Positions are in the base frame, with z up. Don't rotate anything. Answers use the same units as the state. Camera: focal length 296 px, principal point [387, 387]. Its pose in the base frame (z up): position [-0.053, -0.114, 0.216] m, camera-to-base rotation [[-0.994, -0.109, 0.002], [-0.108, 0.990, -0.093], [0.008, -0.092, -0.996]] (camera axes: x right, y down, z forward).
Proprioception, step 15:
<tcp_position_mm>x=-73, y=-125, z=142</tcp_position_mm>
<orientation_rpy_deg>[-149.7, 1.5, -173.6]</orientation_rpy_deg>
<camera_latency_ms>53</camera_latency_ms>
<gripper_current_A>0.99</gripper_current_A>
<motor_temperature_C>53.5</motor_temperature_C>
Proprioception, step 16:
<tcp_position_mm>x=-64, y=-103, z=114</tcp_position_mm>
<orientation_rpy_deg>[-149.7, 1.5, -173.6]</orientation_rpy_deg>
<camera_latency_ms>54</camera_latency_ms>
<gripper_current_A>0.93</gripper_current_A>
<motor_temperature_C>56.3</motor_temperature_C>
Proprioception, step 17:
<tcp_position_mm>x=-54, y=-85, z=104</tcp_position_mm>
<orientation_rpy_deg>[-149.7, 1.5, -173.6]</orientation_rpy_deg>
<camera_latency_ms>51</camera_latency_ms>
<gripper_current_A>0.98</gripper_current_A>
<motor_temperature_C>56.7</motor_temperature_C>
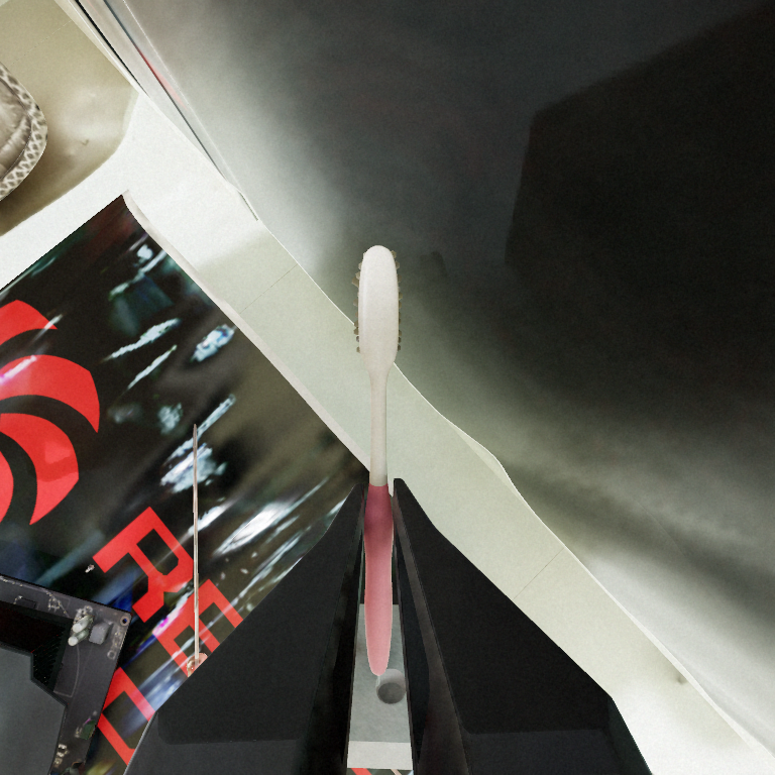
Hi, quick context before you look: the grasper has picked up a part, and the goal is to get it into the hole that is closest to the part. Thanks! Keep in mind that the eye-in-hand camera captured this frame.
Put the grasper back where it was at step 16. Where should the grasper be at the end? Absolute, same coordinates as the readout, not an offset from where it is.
x=-64, y=-103, z=114
